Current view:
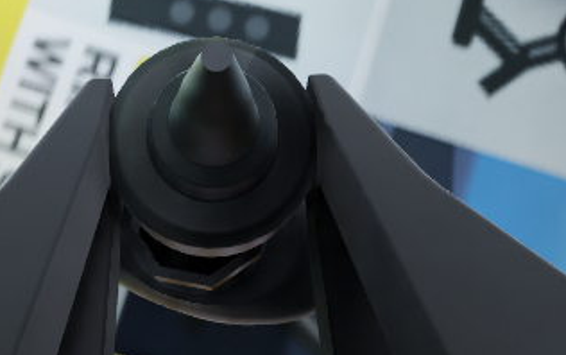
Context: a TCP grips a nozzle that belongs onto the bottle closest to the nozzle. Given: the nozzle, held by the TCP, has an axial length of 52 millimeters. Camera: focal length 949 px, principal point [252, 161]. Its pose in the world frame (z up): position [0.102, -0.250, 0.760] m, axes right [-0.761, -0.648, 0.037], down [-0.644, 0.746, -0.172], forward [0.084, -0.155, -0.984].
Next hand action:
Move the nozzle 0.22 cm to the left and 0.65 cm toward the bottom of the picture. Then slide it straight on.

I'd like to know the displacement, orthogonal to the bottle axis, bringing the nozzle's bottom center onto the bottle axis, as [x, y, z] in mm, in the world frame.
[-2.6, 6.4, 0.0]

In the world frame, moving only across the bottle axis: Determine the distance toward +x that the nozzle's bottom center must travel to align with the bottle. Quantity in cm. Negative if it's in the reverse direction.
-0.26

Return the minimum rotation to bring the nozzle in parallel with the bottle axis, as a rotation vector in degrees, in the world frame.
[0, 1, 0]

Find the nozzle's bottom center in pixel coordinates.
[212, 160]

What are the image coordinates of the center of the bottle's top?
[196, 210]

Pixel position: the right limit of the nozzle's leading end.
[308, 161]

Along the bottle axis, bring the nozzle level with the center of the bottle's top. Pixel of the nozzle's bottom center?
[212, 163]

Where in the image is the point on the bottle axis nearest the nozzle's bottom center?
[195, 208]

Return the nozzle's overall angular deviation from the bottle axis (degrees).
0.9°
